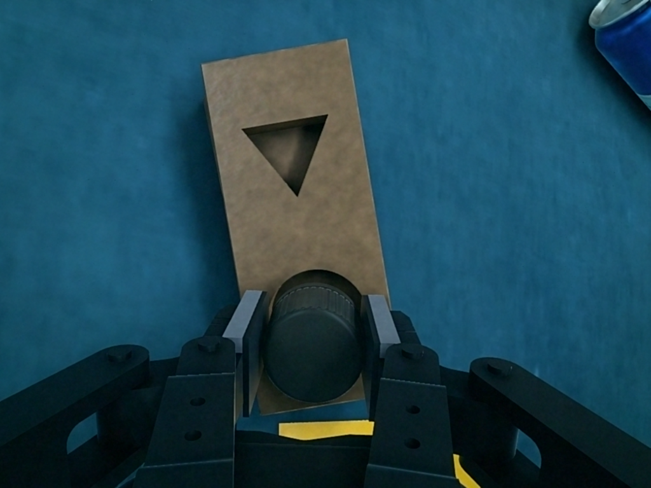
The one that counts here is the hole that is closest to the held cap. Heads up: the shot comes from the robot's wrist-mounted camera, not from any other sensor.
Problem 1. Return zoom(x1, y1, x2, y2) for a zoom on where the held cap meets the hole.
zoom(220, 180, 430, 390)
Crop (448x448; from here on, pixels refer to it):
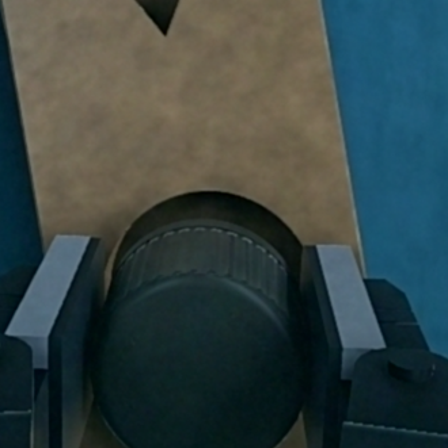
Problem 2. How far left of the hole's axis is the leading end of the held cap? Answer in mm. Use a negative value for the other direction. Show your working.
Leading end at [204, 315], hole at [210, 303]
Gap along the axis ≈ 11.0 mm
Pushed straight in, it lands at [206, 302]
Its miss has a component of 3.5 px left
Scale that way ≈ 6.27 px/mm
Offset = 3.5 / 6.27 = 0.6 mm
Final answer: 0.6
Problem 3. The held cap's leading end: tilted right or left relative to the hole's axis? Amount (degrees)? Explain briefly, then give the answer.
Leading end at [204, 315]
10 mm back along its center line: [201, 346]
If it were straight, that would be at [202, 329]
The difference has a component of 0.9 px left
At about 7.16 px/mm, that's 0.9 / 7.16 = 0.1 mm
Its back end leans asin(0.1 / 10) = 1° that way, so its leading end points right
Final answer: Right, 1°
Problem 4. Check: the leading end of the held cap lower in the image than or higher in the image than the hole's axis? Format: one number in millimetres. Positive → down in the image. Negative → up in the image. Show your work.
Leading end at [204, 315], hole at [210, 303]
Gap along the axis ≈ 11.0 mm
Pushed straight in, it lands at [206, 302]
Its miss has a component of 1.1 px up in the image
Scale that way ≈ 6.22 px/mm
Offset = 1.1 / 6.22 = 0.2 mm
Final answer: -0.2
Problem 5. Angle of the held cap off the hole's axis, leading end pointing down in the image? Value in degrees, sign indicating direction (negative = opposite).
-14
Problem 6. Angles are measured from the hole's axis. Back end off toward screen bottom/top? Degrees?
Toward screen bottom, 14°
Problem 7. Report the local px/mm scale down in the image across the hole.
6.2
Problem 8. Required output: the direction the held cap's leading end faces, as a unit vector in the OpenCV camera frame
[0.02, -0.27, 0.96]
